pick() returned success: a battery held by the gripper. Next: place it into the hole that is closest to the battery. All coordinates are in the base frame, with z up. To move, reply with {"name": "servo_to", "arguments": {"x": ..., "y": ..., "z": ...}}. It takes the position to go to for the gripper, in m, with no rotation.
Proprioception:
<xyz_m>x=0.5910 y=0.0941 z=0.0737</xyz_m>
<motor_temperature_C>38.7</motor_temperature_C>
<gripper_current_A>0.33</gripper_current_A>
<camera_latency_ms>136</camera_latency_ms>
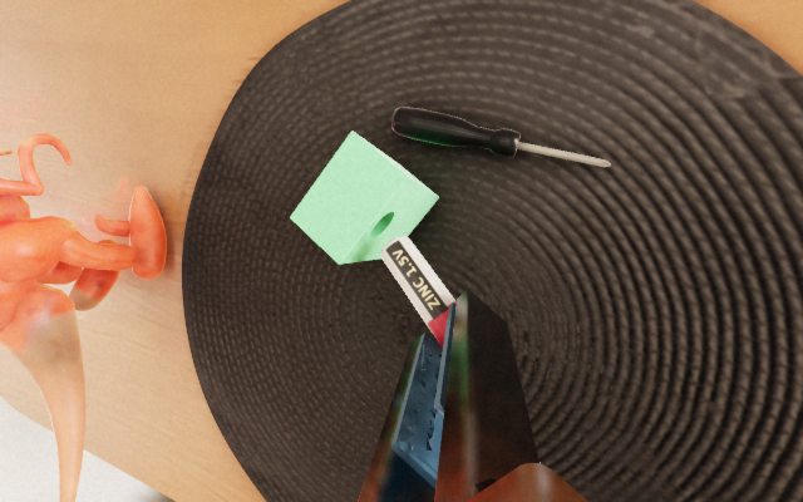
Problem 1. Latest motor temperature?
38.7 C
